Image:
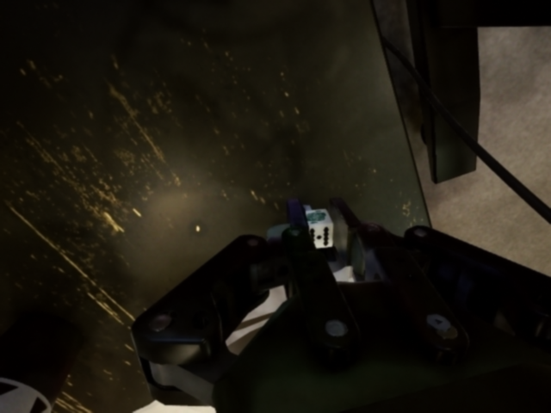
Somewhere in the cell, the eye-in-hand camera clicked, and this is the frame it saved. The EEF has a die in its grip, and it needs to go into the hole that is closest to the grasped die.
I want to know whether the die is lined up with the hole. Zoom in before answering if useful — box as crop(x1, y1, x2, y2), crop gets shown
crop(270, 200, 370, 300)
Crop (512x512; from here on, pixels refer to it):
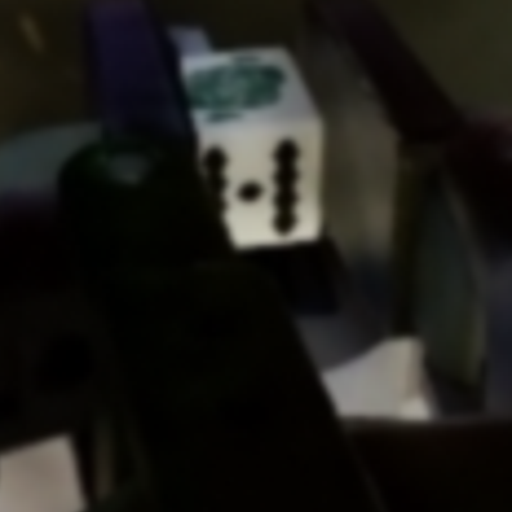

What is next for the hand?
Twist the die 4° clockwise, as seen from its tail end. Then slide it straight in.

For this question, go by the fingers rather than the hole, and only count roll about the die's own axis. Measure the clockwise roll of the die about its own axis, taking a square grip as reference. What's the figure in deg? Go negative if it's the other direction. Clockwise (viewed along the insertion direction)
-3

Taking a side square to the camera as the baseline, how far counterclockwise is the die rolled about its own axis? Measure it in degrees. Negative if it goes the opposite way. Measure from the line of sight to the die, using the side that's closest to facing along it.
14

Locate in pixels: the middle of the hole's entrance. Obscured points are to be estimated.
(233, 260)

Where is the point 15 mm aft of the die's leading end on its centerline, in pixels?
(235, 94)

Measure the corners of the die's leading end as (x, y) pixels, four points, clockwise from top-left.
(149, 172), (284, 158), (322, 243), (176, 259)

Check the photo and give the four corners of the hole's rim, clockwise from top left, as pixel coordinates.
(149, 218), (293, 211), (323, 306), (167, 313)

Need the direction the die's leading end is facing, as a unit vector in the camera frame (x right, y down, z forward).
[0.05, 0.86, 0.51]

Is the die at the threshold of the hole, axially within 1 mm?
no

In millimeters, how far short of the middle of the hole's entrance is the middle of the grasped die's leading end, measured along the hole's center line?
7.5 mm

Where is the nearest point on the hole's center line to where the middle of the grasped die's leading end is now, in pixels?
(235, 207)

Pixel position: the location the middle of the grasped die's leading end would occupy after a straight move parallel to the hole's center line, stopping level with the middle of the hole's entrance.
(230, 259)
